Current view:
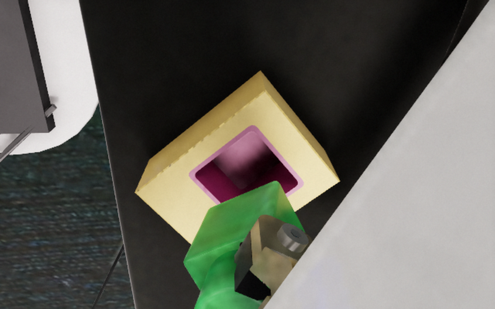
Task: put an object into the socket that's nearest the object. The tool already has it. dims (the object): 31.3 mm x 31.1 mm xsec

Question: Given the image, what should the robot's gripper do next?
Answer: Tilt the object's back end 9° right and 6° away from the camera, pivoting on its leading end. Twist it 11° counterclockwise, as seen from its back end. Move the object 4 mm left and 5 mm toward the camera. Then slide it straight in.
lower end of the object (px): [259, 226]
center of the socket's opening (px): [246, 179]
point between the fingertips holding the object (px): [241, 285]
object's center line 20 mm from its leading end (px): [253, 255]
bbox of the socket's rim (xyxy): [192, 129, 300, 224]
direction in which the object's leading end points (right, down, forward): [0.13, -0.32, 0.94]
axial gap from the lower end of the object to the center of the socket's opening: 31 mm
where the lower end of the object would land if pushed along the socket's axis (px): [255, 188]
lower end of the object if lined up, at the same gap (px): [249, 216]
